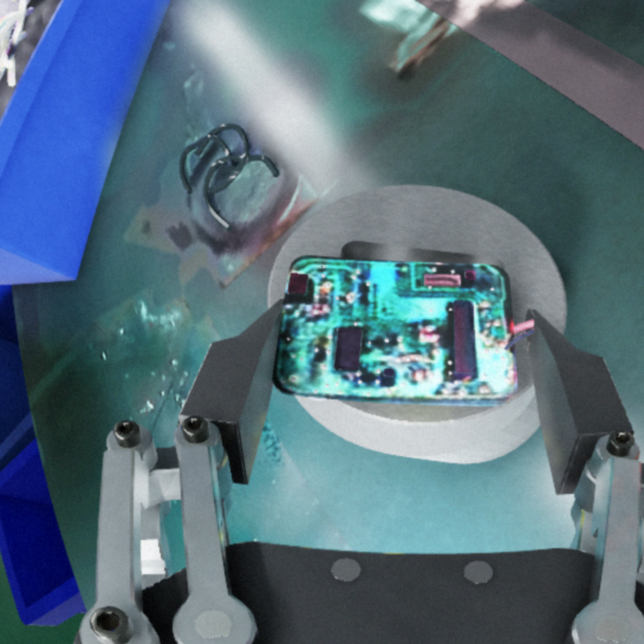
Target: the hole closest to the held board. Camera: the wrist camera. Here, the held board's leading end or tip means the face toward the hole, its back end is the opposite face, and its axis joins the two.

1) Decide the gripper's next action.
Tilt the held board's back end 7° away from the viewer, pivoting on its leading end. Shift the held board 3.8 mm to the right and 34.8 mm away from the viewer. Then slide it straight in.
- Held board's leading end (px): (398, 362)
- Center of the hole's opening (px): (419, 286)
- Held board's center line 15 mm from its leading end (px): (400, 341)
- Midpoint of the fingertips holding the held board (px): (405, 307)
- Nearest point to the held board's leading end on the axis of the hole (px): (421, 273)
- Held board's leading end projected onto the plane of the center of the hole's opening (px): (396, 373)
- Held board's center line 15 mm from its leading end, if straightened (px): (400, 336)
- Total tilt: 7°
